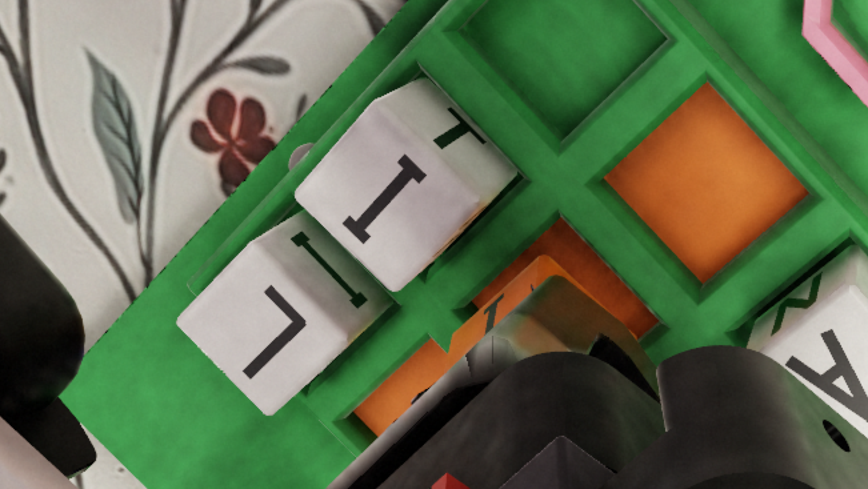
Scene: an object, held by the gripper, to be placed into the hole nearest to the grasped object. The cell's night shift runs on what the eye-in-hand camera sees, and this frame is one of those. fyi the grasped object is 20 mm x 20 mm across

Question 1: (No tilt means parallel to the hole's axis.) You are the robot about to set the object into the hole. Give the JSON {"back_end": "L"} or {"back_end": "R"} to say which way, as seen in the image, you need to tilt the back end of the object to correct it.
{"back_end": "L"}

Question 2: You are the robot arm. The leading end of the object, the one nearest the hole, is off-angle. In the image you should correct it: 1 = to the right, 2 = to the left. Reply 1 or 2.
1

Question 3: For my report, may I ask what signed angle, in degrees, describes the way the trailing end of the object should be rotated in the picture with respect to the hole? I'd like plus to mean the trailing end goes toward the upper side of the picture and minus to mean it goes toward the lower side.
+8°

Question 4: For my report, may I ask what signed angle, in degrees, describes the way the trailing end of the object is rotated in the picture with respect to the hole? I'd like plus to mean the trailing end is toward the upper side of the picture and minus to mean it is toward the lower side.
-8°

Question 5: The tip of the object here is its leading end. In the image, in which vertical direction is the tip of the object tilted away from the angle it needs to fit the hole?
Up

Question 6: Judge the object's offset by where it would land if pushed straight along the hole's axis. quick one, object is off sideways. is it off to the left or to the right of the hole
to the left

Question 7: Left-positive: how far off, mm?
0.9 mm

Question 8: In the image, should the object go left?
No

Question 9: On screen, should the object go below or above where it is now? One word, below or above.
above

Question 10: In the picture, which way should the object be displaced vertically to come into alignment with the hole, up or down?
Up
